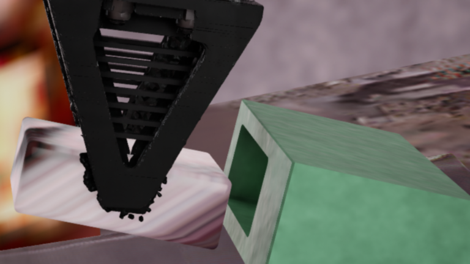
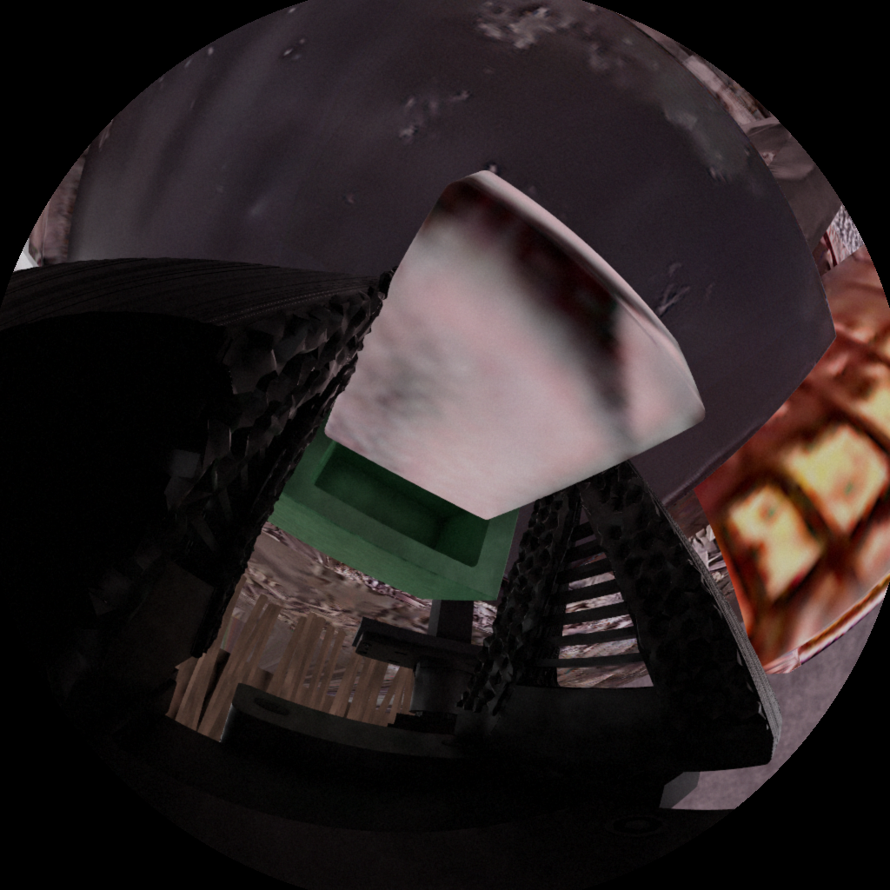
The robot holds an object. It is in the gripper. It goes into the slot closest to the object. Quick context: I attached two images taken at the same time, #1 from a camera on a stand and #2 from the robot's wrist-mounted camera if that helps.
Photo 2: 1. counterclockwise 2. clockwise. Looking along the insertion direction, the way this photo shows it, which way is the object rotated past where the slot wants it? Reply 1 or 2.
1
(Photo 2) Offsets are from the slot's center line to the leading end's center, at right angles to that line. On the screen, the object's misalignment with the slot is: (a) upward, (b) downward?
(a) upward
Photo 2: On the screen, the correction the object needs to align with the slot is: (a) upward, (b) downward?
(b) downward
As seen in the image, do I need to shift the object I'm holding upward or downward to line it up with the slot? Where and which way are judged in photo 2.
downward
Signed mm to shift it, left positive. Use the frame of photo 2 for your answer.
-1.7 mm
